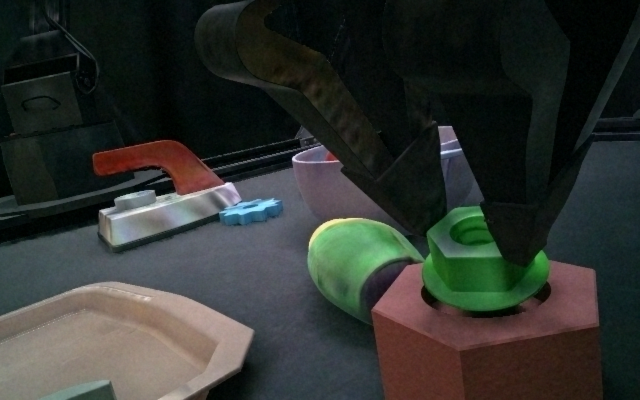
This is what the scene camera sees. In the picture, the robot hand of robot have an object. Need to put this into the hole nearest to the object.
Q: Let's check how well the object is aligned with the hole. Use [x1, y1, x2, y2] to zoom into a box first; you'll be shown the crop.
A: [380, 140, 640, 400]
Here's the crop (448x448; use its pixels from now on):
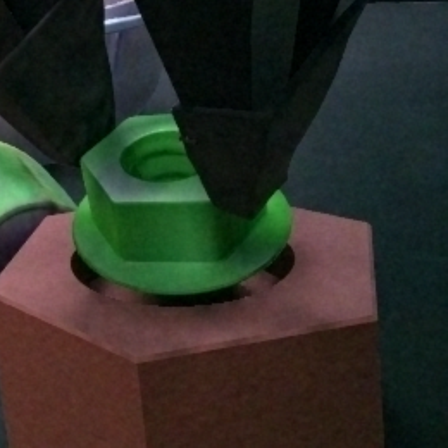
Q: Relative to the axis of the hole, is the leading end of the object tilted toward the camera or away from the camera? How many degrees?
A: Away, 17°
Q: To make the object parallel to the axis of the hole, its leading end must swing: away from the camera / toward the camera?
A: Toward
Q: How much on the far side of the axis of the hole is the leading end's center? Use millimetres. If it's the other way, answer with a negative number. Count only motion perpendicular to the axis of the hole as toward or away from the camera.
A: -0.2
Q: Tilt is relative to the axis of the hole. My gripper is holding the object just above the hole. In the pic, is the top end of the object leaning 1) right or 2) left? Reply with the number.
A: 2
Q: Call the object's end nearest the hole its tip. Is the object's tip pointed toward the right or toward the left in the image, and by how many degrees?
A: Toward the right, 2°
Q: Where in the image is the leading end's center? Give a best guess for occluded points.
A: x=177, y=222
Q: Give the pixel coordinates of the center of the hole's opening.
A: x=177, y=256
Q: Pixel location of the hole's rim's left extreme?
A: x=70, y=260
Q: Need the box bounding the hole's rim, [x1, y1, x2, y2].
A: [70, 215, 294, 306]
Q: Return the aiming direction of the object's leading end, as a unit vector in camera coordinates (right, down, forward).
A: [0.28, 0.84, 0.46]
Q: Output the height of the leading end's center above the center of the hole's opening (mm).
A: 5.8 mm
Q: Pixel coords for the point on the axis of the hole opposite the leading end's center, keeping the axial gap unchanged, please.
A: x=174, y=222
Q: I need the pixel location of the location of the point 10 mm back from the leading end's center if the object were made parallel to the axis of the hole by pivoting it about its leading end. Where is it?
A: x=171, y=162
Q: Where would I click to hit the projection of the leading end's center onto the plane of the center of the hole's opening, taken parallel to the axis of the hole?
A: x=180, y=256
